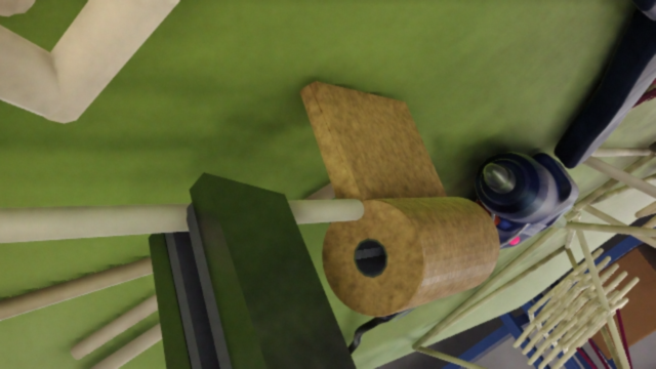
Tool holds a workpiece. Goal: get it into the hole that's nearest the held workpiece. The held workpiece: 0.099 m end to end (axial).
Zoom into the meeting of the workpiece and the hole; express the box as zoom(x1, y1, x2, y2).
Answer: zoom(240, 130, 440, 330)
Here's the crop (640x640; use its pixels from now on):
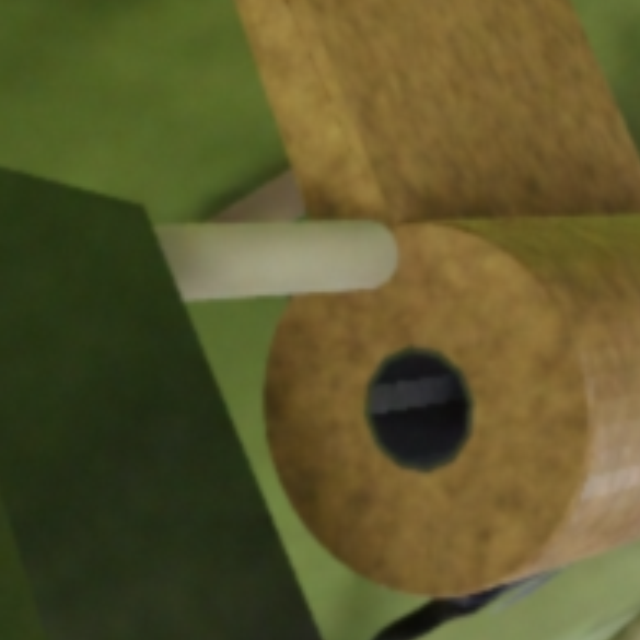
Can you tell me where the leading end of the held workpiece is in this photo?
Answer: (375,254)
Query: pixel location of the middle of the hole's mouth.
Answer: (418,409)
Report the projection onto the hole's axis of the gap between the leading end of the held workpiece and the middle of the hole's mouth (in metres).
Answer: 0.002
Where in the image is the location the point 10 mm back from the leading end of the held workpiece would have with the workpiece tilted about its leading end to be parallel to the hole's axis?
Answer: (289,258)
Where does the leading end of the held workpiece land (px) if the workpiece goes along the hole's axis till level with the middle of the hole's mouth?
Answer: (389,253)
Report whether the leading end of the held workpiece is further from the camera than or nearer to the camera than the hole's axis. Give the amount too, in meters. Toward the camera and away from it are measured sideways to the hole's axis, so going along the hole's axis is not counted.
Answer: 0.001 m further
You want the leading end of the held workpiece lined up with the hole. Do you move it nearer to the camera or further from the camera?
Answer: nearer
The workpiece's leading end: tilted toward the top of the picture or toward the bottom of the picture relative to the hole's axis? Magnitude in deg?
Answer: 0.5° down
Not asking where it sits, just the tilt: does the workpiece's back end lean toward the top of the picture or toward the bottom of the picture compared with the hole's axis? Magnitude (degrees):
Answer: 0.5° up
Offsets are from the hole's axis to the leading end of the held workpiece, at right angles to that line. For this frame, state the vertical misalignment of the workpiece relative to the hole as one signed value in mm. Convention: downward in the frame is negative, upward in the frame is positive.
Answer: +10 mm
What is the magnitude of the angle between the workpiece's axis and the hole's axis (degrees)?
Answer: 5.8
